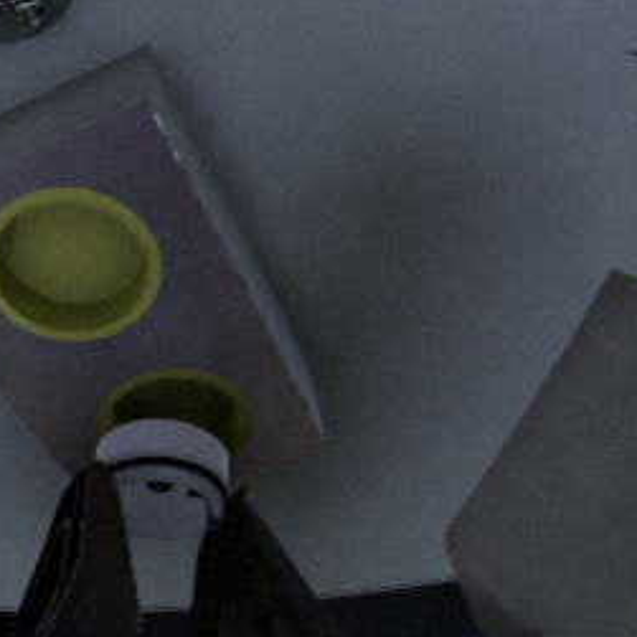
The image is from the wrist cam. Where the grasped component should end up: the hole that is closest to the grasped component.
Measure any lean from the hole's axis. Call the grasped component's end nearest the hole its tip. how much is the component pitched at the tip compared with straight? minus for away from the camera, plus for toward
+7°

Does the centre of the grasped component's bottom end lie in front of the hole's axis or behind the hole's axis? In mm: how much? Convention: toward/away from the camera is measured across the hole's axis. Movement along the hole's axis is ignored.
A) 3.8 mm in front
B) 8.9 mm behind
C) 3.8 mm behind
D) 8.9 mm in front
C

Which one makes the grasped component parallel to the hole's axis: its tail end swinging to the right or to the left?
Right

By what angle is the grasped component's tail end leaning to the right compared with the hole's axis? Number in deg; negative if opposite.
-4
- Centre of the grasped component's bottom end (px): (161, 457)
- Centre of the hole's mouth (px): (175, 426)
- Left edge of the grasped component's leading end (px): (96, 454)
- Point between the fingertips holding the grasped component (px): (160, 498)
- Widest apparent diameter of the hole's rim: 135 px
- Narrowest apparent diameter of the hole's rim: 92 px
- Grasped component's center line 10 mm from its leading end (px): (159, 497)
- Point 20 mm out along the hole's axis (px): (178, 501)
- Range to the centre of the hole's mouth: 15.8 cm
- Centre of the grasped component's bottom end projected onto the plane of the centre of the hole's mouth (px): (161, 439)
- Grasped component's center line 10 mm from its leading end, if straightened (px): (162, 494)
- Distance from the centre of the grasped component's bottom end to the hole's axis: 4.8 mm
